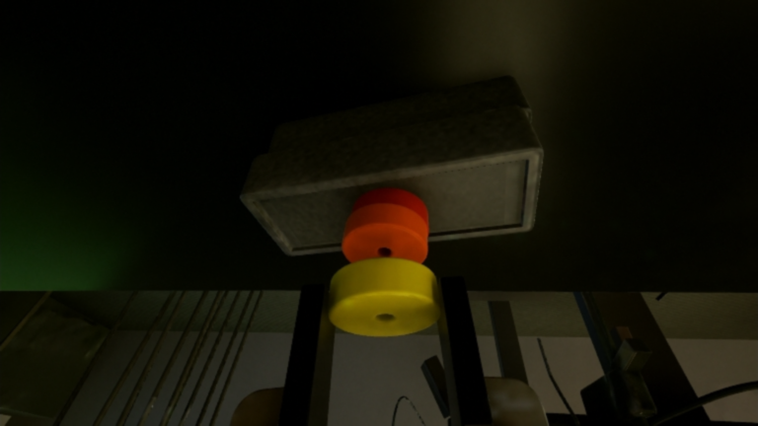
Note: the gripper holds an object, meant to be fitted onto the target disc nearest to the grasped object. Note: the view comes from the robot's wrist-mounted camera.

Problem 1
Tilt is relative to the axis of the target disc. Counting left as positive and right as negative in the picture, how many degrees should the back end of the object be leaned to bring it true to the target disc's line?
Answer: 5°
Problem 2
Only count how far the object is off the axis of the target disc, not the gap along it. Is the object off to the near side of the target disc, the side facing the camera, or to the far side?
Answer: near
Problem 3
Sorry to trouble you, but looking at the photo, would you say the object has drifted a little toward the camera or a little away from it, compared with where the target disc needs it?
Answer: toward
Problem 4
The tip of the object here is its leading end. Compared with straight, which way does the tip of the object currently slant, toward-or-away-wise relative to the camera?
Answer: Toward the camera
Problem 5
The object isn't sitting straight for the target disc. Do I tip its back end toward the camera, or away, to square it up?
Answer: Toward
